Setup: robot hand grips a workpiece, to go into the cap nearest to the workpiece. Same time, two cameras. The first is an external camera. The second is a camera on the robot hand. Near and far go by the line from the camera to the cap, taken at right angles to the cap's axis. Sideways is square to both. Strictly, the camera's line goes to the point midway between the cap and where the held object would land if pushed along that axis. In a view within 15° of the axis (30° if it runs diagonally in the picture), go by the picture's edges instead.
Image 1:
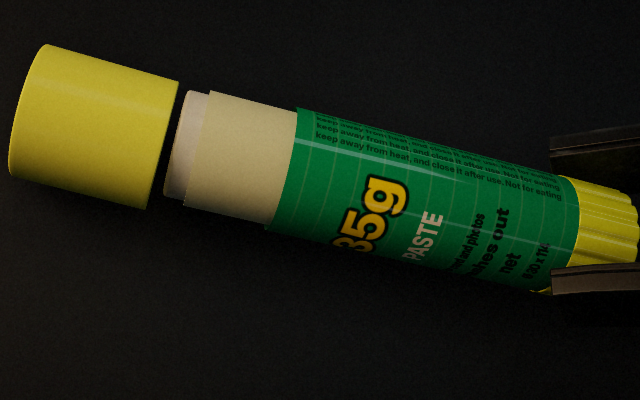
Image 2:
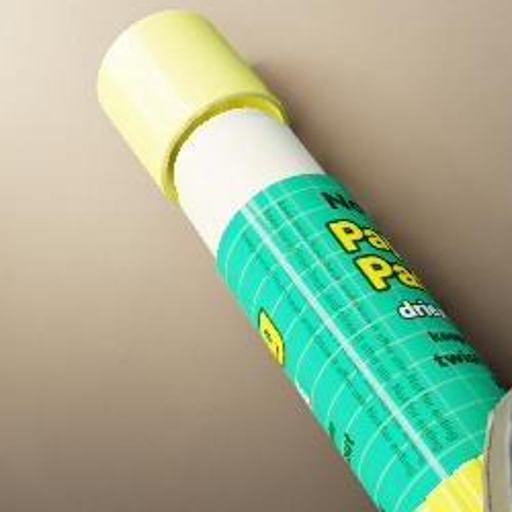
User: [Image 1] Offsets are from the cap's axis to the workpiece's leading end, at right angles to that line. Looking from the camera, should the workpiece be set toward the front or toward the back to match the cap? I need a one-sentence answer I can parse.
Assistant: It should be set toward the back.
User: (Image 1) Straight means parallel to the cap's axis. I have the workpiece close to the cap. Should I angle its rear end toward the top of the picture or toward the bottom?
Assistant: Bottom
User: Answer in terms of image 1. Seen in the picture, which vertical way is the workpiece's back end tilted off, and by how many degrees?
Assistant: Up, 2°
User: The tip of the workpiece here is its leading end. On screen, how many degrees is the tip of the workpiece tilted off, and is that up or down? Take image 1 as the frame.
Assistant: 2°, down
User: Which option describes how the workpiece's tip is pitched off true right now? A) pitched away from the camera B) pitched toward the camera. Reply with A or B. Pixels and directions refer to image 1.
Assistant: A
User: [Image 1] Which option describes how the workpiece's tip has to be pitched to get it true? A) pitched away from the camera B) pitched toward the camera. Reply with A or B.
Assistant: B
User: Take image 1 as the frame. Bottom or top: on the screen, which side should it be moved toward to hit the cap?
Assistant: bottom
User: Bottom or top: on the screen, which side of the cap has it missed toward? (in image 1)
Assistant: top
